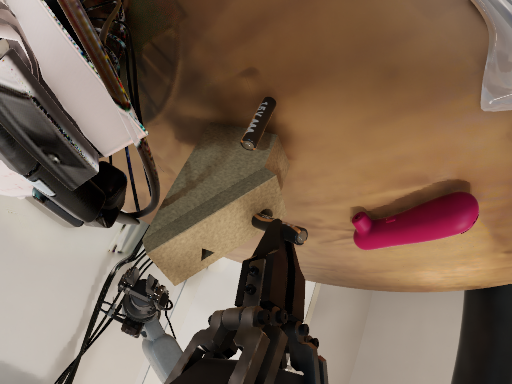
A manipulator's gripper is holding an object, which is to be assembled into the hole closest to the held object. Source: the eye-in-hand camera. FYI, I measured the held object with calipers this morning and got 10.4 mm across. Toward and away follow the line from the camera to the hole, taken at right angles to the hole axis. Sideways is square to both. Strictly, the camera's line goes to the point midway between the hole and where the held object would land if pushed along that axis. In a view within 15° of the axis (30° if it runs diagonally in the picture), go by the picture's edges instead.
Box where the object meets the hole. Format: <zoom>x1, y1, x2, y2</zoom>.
<zoom>220, 180, 320, 280</zoom>
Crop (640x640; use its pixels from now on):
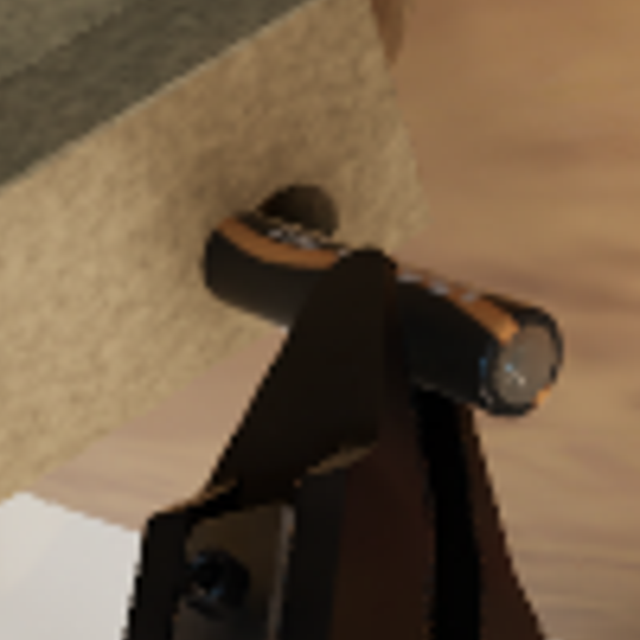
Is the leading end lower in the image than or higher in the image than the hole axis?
lower
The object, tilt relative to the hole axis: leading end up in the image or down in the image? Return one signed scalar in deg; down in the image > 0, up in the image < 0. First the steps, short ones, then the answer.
Leading end at (236, 257)
30 mm back along its center line: (423, 327)
If it were straight, that would be at (393, 415)
The difference has a component of 83.8 px up in the image
At about 10.6 px/mm, that's 83.8 / 10.6 = 7.9 mm
Its back end leans asin(7.9 / 30) = 15° that way, so its leading end points down in the image
=> 15
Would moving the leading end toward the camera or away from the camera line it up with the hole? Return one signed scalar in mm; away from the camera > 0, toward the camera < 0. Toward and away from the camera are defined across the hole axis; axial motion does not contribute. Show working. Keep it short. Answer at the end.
Leading end at (236, 257), hole at (287, 235)
Gap along the axis ≈ 2.9 mm
Pushed straight in, it lands at (222, 243)
Its miss has a component of 40.8 px toward the camera
Scale that way ≈ 6.43 px/mm
Offset = 40.8 / 6.43 = 6.3 mm
=> 6.3
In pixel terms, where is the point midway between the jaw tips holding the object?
(387, 265)
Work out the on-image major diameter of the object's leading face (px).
96 px
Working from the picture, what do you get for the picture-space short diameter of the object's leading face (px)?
75 px
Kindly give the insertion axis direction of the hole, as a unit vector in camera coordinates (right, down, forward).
[-0.49, -0.43, 0.76]
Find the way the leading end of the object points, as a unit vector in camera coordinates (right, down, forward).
[-0.58, -0.14, 0.80]
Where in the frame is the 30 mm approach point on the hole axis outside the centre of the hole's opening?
(444, 384)
